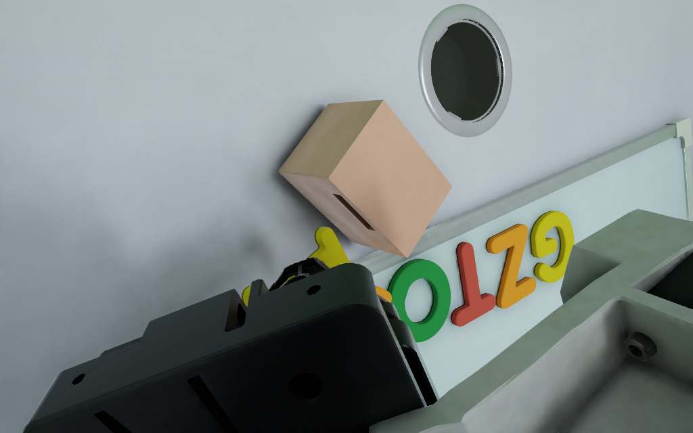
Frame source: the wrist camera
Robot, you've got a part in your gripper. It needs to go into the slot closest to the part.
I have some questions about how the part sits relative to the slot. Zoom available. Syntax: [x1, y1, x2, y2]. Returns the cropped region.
[300, 160, 420, 280]
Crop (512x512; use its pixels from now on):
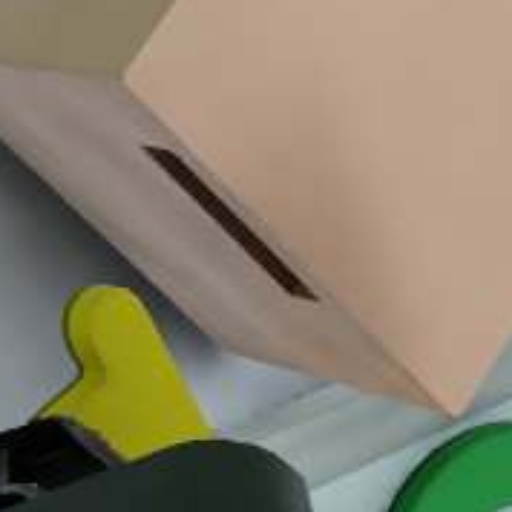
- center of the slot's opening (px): (233, 226)
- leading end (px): (171, 372)
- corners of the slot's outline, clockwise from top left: (138, 144), (171, 150), (324, 303), (290, 295)
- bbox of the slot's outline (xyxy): [138, 144, 324, 303]
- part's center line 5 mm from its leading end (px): (136, 405)
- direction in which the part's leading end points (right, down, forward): [0.63, -0.56, 0.54]
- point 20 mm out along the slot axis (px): (116, 400)
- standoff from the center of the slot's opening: 14.9 mm
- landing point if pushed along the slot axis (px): (258, 243)
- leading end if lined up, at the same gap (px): (146, 354)
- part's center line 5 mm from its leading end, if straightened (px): (142, 417)

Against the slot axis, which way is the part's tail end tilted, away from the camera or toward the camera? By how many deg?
18° toward

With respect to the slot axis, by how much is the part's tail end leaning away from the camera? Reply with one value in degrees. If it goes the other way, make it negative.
-18

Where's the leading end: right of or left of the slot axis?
right

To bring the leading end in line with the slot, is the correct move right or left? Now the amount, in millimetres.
2.8 mm left

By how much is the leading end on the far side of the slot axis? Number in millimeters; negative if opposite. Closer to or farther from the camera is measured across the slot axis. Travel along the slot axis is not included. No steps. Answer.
0.4
